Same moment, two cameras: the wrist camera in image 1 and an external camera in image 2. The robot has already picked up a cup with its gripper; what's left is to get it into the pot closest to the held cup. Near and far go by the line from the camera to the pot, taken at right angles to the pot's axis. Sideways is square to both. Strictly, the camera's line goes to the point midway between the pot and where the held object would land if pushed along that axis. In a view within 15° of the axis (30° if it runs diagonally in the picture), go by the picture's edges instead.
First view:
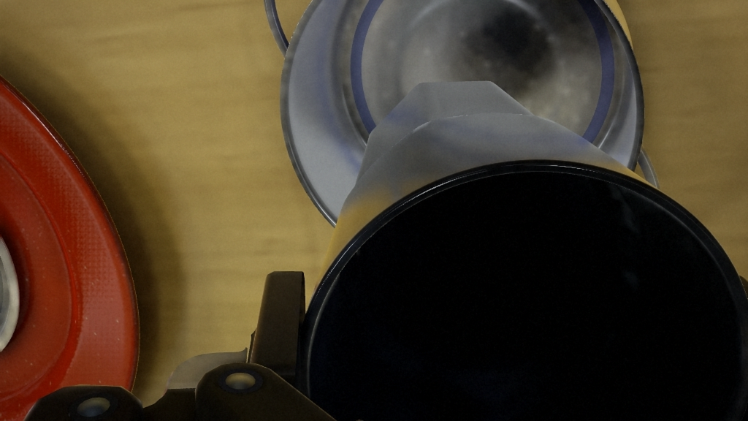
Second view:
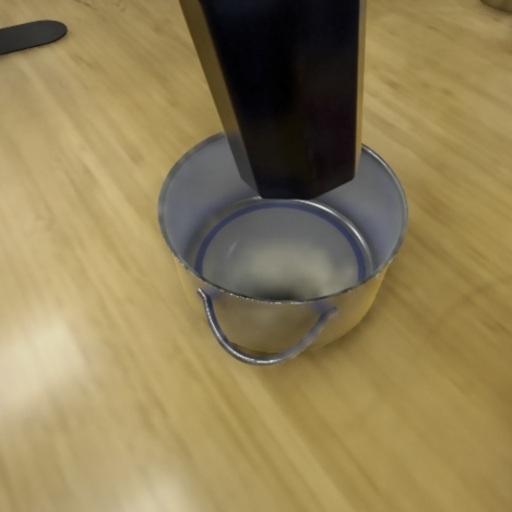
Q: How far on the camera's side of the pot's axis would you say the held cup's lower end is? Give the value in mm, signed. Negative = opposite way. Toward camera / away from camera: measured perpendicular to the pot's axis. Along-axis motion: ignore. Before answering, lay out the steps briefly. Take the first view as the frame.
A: The first view: leading end at [454, 164], pot at [452, 121]
The second view: leading end at [300, 167], pot at [283, 196]
Let g be the gap along the axis, d the offset away from the first view's camera, and s the offset to the right in the first view
s ≈ 6.7 mm
In the first view it looks 11.3 mm out along the axis: 0.34 g + 0.94 d - 0.03 s = 11.3
In the second view it looks 13.4 mm out along the axis: 0.71 g + 0.09 d + 0.7 s = 13.4
Solving: g = 11.2 mm, d = 8.2 mm
So: -8.2

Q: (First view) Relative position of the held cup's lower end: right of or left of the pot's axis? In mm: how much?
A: Right, 6.7 mm

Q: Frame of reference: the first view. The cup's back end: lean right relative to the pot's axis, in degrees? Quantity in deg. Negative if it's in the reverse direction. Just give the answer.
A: 11

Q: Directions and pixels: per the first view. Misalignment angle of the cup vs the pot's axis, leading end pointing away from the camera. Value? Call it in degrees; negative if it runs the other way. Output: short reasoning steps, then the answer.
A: Leading end at [454, 164]
50 mm back along its center line: [472, 219]
If it were straight, that would be at [422, 231]
The difference has a component of 30.4 px toward the camera
At about 3.5 px/mm, that's 30.4 / 3.5 = 8.7 mm
Its back end leans asin(8.7 / 50) = 10° that way, so its leading end points away from the camera
So: 10
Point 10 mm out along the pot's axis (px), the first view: [447, 131]
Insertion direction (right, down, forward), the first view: [0.25, -0.39, 0.88]
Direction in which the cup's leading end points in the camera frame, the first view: [0.00, -0.33, 0.94]
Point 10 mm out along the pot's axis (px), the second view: [284, 180]
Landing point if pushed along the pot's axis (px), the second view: [299, 185]
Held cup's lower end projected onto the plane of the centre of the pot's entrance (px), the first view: [460, 152]
